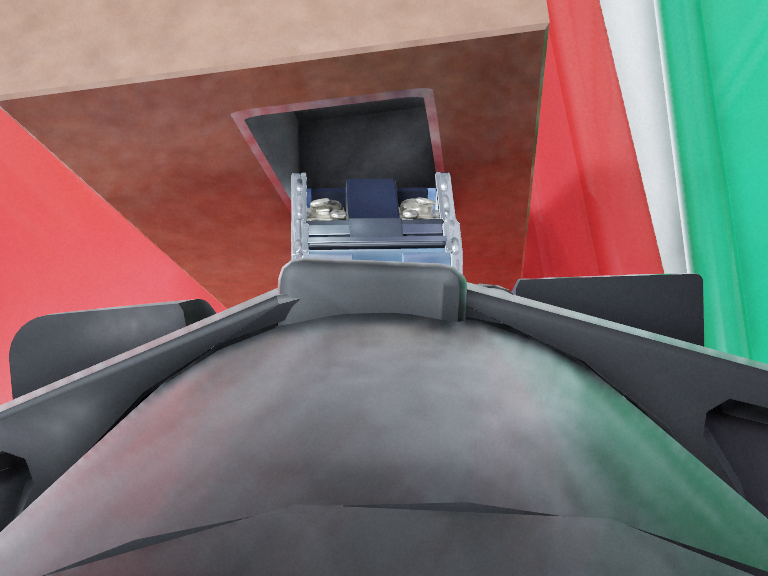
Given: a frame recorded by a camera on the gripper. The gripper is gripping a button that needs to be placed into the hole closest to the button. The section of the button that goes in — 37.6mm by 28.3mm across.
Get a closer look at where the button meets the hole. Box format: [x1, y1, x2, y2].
[170, 50, 490, 370]
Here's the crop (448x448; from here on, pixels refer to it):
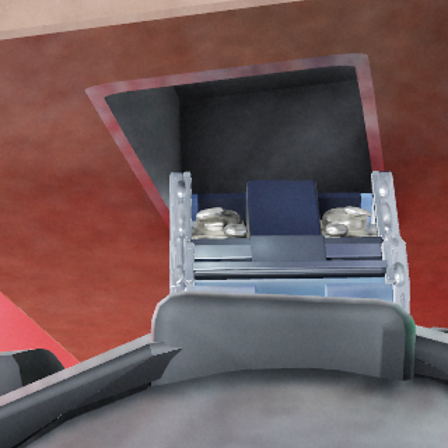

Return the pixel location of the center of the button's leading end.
[275, 227]

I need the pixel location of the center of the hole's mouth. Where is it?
[256, 159]

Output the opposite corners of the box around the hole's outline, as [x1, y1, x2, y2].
[100, 63, 378, 232]

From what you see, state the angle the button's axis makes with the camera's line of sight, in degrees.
61

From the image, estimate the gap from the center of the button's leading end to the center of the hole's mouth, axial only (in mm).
5.1

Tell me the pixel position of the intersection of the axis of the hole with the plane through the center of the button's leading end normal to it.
[257, 194]

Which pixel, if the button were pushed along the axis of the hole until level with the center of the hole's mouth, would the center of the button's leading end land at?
[273, 194]

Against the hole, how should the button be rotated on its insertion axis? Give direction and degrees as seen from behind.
Anticlockwise 13°

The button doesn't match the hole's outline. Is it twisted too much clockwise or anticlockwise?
clockwise

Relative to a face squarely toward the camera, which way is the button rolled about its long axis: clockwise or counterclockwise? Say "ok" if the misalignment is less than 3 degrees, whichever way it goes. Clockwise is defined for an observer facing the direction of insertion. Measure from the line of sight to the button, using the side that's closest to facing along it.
Clockwise

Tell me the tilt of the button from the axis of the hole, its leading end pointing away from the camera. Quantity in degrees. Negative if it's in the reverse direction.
4

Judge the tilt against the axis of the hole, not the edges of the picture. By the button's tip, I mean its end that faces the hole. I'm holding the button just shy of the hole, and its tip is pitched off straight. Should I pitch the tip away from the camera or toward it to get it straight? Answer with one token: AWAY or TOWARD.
TOWARD

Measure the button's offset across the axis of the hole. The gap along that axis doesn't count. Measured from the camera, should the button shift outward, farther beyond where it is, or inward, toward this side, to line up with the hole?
Inward

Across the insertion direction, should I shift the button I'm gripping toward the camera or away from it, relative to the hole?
I should shift it toward the camera.

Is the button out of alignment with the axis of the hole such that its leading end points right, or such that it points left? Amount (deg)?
0 degrees
